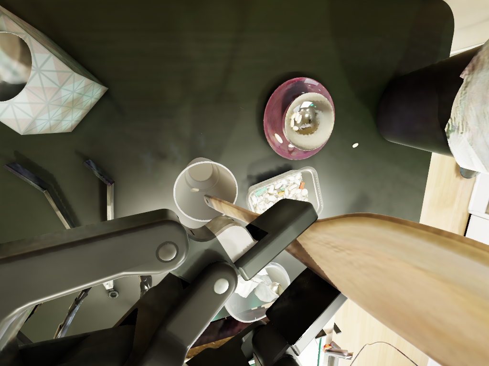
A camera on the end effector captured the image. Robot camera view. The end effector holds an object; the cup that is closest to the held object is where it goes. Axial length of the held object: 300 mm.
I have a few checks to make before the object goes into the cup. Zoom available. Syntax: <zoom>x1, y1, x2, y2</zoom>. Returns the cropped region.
<zoom>120, 120, 250, 250</zoom>
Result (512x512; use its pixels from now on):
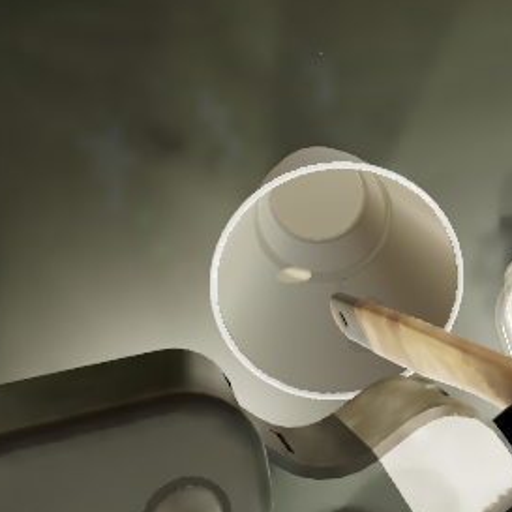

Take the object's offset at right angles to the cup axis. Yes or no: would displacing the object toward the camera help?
Yes

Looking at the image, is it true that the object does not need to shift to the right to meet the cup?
No

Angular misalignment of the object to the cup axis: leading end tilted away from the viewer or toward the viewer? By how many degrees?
Away, 12 deg

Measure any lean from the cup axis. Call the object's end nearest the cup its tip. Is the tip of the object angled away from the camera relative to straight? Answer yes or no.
yes

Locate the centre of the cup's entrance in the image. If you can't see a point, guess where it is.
(342, 285)

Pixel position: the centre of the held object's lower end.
(341, 315)

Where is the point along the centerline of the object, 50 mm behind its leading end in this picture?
(377, 332)

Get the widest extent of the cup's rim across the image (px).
244 px

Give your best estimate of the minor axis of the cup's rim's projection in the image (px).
225 px

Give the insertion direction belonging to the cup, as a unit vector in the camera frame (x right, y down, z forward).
[-0.26, -0.27, 0.93]

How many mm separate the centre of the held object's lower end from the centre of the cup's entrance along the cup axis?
20 mm

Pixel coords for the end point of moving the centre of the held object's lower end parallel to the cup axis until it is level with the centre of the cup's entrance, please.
(337, 297)

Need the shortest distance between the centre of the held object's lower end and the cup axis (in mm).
5 mm

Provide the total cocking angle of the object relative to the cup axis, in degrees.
16 deg
